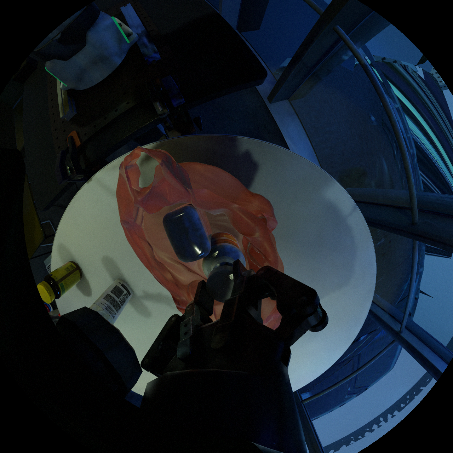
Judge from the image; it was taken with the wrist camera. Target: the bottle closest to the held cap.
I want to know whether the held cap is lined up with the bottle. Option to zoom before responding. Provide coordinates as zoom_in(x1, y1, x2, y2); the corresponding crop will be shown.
zoom_in(190, 220, 290, 320)
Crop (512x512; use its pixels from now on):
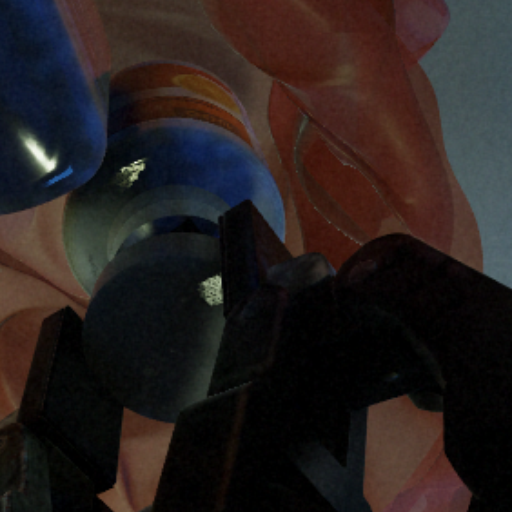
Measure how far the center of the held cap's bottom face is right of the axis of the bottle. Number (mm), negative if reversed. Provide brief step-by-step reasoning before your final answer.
Leading end at (184, 318), bottle at (179, 277)
Gap along the axis ≈ 18.4 mm
Pushed straight on, it lands at (179, 277)
Its miss has a component of 0.6 px left
Scale that way ≈ 4.46 px/mm
Offset = 0.6 / 4.46 = 0.1 mm
So: -0.1
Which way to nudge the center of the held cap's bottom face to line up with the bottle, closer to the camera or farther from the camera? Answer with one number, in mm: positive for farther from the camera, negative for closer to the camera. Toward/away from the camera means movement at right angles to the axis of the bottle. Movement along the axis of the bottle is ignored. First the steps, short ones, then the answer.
Leading end at (184, 318), bottle at (179, 277)
Gap along the axis ≈ 18.4 mm
Pushed straight on, it lands at (179, 277)
Its miss has a component of 0.5 px closer to the camera
Scale that way ≈ 3.89 px/mm
Offset = 0.5 / 3.89 = 0.1 mm
So: +0.1
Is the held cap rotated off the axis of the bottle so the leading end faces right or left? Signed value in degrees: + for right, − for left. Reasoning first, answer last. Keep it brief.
Leading end at (184, 318)
10 mm back along its center line: (181, 343)
If it were straight, that would be at (187, 343)
The difference has a component of 5.6 px left
At about 5.09 px/mm, that's 5.6 / 5.09 = 1.1 mm
Its rear end leans asin(1.1 / 10) = 6° that way, so its leading end points right
So: +6
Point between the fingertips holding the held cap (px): (170, 293)
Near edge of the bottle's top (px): (172, 214)
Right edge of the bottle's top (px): (249, 268)
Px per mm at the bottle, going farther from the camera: 3.9
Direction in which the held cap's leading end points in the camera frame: [0.05, -0.21, 0.98]
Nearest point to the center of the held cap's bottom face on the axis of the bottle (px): (185, 318)
